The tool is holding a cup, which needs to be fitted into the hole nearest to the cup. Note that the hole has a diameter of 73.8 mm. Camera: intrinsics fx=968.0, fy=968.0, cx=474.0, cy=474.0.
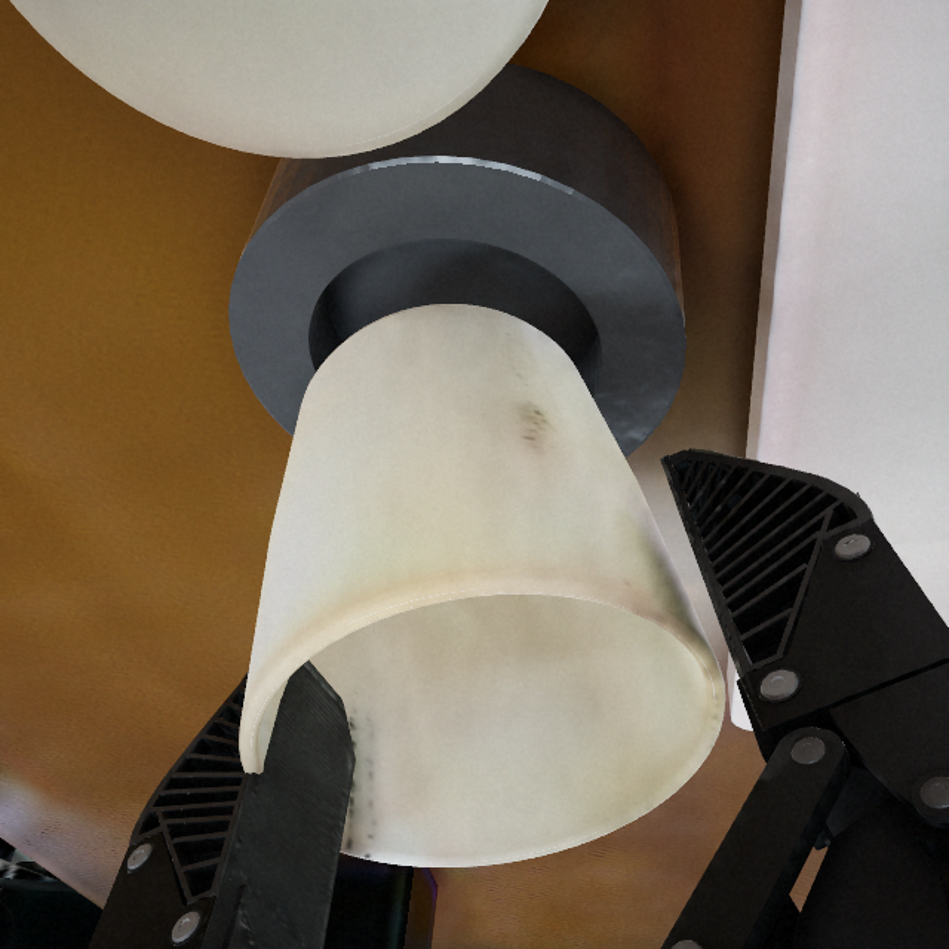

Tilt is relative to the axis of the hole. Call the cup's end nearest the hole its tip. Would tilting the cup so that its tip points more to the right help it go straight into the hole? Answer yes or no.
yes
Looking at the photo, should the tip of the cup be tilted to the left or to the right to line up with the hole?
To the right.
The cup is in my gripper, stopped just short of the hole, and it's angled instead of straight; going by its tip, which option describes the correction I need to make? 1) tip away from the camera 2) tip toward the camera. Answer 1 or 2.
2
